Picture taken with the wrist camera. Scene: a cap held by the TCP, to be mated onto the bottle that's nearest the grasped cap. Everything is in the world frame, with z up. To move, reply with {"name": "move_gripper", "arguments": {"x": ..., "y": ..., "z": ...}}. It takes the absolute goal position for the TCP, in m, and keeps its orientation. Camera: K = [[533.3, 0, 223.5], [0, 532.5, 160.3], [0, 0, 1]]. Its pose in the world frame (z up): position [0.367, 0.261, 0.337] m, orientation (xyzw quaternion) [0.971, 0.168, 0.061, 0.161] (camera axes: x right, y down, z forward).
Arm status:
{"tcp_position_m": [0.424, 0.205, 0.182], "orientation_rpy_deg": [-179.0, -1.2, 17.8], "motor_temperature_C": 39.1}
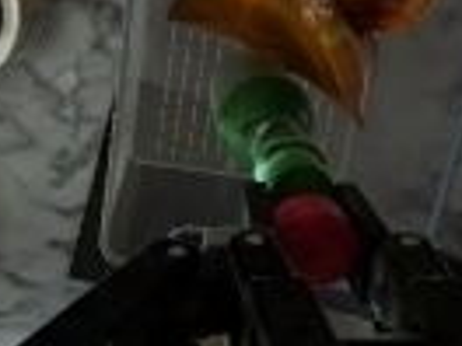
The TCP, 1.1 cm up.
{"name": "move_gripper", "arguments": {"x": 0.424, "y": 0.205, "z": 0.193}}
